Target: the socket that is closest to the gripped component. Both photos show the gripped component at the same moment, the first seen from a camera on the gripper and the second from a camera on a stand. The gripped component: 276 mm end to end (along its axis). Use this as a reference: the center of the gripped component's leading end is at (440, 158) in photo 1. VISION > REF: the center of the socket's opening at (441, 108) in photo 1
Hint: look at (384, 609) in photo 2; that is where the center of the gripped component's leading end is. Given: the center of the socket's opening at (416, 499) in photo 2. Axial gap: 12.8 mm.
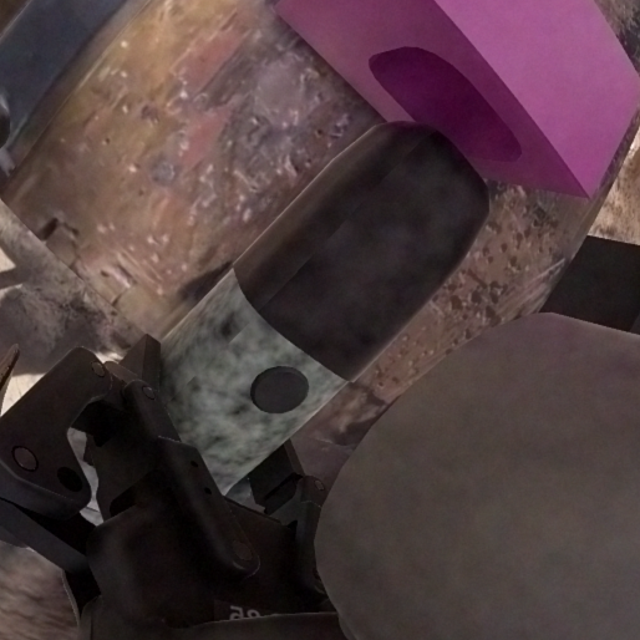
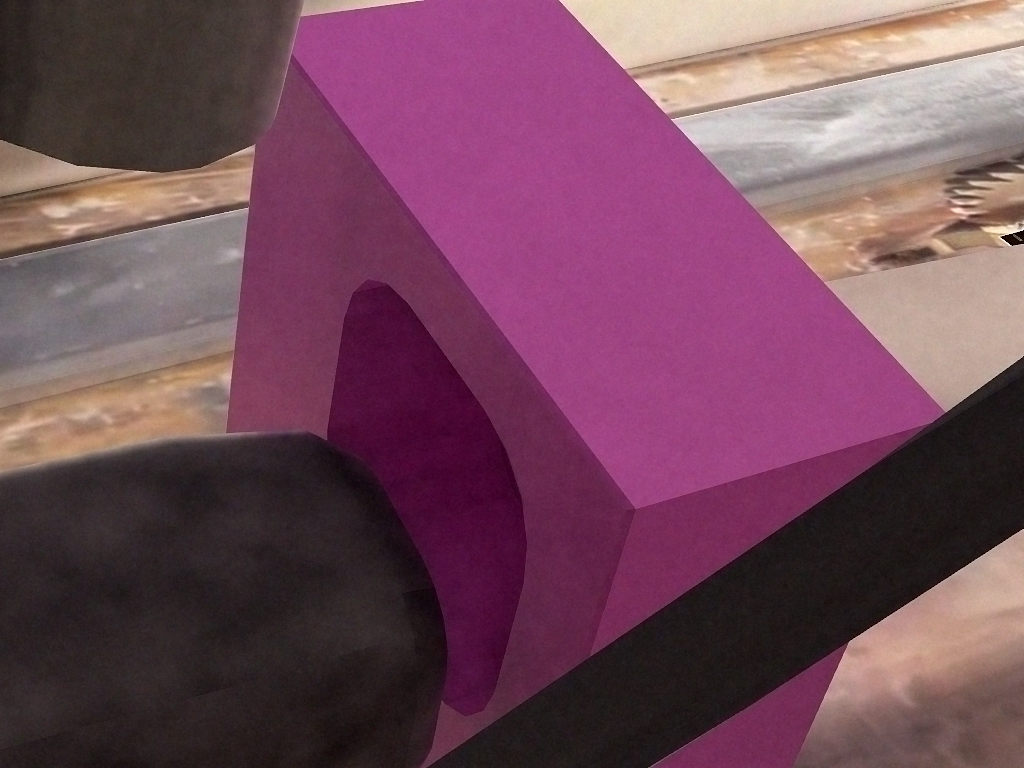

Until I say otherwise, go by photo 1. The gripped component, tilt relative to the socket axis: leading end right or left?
Right
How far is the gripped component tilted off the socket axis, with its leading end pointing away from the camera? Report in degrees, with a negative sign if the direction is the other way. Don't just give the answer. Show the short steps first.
If it were straight, the gripped component would be seen about 73° from end-on
It's seen about 73° from end-on
Its tail end leans 73 - 73 = 0°
Answer: 0
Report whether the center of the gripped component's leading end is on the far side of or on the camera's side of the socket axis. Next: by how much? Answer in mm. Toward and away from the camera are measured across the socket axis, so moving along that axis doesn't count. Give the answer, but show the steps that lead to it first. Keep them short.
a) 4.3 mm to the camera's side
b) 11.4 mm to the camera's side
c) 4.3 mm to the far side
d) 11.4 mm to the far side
Photo 1: leading end at (440, 158), socket at (441, 108)
Photo 2: leading end at (384, 609), socket at (416, 499)
Let g be the gap along the axis, d the offset away from photo 1's camera, and s the offset to the right in photo 1
s ≈ 11.5 mm
In photo 1 it looks 16.0 mm out along the axis: 0.93 g + 0.37 d - 0.01 s = 16.0
In photo 2 it looks 15.1 mm across the axis (down is positive): 0.92 d + 0.4 s = 15.1
Solving: g = 12.8 mm, d = 11.4 mm
Answer: d
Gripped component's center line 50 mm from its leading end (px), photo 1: (356, 253)
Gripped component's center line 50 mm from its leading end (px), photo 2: (64, 692)
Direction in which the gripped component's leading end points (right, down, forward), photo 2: [0.89, -0.19, 0.41]
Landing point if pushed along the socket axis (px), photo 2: (456, 587)
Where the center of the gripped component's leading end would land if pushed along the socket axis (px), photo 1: (458, 134)
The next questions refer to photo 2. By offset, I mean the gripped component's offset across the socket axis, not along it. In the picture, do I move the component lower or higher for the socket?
Move it higher in the picture.
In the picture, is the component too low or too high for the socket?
It's too low in the picture.
